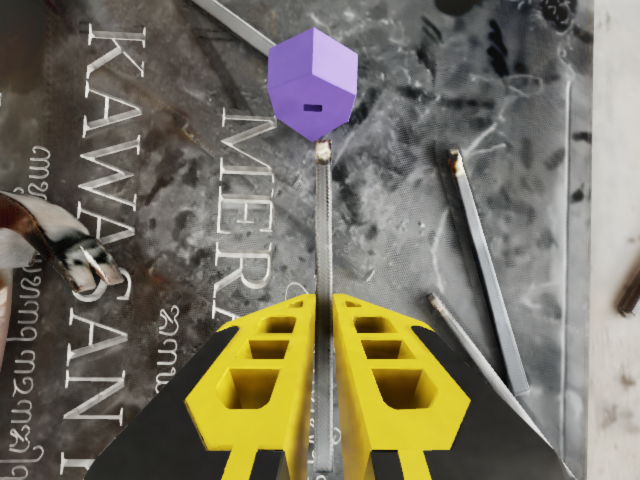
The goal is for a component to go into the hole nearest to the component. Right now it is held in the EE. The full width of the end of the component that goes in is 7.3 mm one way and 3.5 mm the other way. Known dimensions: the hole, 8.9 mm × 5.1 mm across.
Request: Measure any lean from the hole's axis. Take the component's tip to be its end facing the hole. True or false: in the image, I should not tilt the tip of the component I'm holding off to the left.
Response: True
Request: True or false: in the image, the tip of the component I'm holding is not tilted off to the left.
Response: False
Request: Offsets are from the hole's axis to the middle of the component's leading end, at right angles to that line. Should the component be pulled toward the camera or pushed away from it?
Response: pushed
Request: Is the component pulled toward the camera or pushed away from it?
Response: pulled
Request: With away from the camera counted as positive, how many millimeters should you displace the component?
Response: 3 mm
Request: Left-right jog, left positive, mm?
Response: 6 mm
